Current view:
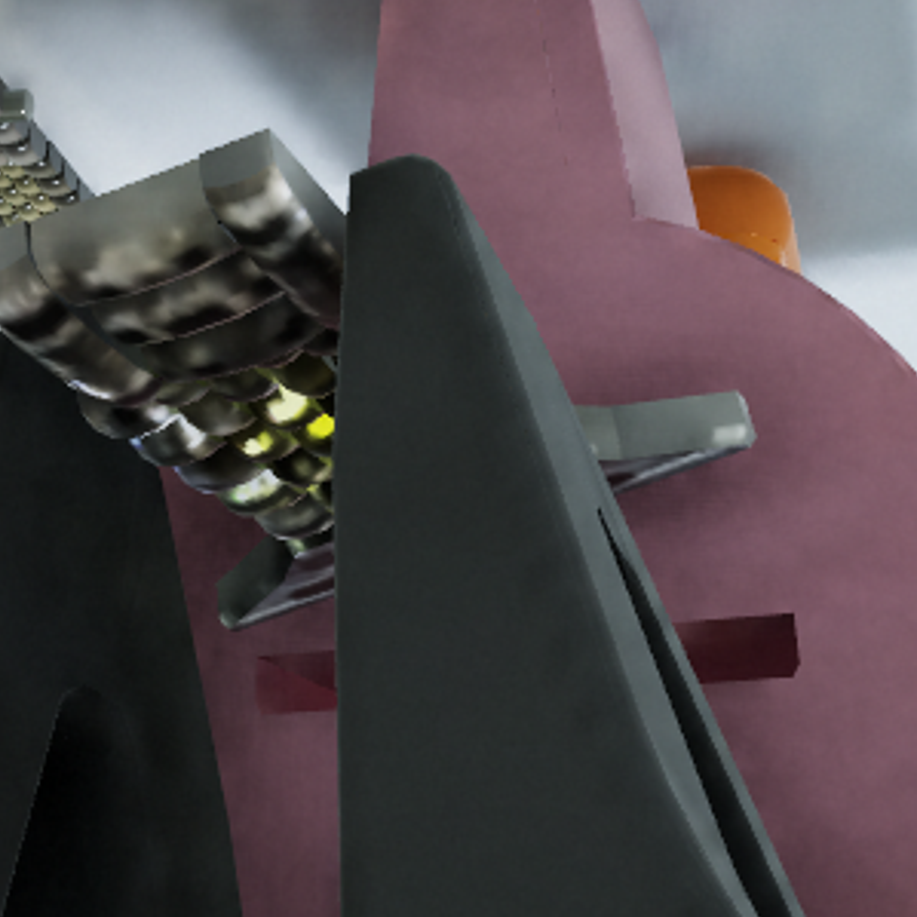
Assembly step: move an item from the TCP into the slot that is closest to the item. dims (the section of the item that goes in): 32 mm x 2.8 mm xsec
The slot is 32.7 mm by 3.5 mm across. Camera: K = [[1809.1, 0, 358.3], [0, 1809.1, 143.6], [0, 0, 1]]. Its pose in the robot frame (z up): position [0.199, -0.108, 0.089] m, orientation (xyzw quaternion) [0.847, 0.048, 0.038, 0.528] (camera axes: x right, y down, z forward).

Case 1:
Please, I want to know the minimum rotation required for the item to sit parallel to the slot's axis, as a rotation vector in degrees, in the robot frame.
[4, 2, -10]
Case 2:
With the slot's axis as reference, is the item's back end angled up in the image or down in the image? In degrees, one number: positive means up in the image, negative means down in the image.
4
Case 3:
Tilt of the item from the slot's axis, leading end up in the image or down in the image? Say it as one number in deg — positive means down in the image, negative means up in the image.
4
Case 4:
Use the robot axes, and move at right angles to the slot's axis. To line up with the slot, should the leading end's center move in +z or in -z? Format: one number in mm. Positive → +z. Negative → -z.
5.6
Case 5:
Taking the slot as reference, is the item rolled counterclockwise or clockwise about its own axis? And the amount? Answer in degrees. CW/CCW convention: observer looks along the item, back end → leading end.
Counterclockwise, 11°
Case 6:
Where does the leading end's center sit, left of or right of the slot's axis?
Right
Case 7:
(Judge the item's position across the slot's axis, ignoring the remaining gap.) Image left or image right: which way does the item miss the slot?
Image right
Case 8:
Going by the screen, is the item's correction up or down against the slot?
The correction is down on the screen.
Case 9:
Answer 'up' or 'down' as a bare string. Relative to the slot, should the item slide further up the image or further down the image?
down
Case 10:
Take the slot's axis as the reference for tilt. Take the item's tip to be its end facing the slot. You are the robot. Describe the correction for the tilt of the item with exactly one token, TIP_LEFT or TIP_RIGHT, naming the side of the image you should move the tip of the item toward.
TIP_LEFT
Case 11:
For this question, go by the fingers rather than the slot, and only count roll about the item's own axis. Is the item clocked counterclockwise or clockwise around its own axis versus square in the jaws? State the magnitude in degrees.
Counterclockwise, 1°
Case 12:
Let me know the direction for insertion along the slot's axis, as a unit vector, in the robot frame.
[0.44, -0.90, 0.00]
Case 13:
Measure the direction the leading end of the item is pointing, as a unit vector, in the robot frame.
[0.58, -0.81, 0.07]
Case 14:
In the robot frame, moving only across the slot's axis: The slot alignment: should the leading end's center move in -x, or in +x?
-x
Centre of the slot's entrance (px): (514, 666)
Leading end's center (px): (477, 522)
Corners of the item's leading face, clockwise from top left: (230, 588), (744, 399), (759, 447), (236, 635)
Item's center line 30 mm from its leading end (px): (166, 319)
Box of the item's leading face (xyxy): [230, 399, 759, 635]
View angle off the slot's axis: 17°
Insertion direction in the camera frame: [0.33, 0.41, 0.85]
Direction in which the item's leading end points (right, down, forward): [0.48, 0.44, 0.76]
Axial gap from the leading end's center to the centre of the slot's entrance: 11.5 mm
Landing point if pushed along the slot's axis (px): (530, 568)
